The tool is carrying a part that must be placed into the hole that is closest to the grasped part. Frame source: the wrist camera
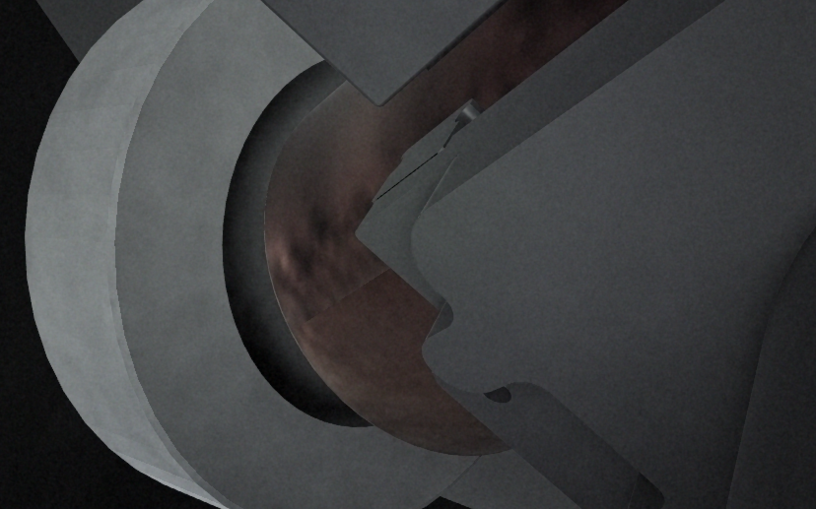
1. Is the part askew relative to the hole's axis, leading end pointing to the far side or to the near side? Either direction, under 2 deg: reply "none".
far side
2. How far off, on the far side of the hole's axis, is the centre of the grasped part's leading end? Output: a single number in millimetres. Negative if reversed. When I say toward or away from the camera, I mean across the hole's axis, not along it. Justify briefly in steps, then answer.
Leading end at (441, 259), hole at (381, 239)
Gap along the axis ≈ 17.5 mm
Pushed straight in, it lands at (384, 255)
Its miss has a component of 4.2 px to the far side
Scale that way ≈ 3.36 px/mm
Offset = 4.2 / 3.36 = 1.2 mm
So: 1.2
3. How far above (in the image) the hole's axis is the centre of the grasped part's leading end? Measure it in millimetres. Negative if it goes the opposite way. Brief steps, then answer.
Leading end at (441, 259), hole at (381, 239)
Gap along the axis ≈ 17.5 mm
Pushed straight in, it lands at (384, 255)
Its miss has a component of 15.9 px toward the bottom of the picture
Scale that way ≈ 4.56 px/mm
Offset = 15.9 / 4.56 = 3.5 mm
So: -3.5
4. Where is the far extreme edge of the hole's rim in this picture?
(502, 247)
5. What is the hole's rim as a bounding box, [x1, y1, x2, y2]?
[223, 50, 502, 427]
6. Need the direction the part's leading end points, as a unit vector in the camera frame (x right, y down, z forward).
[-0.53, 0.38, 0.76]
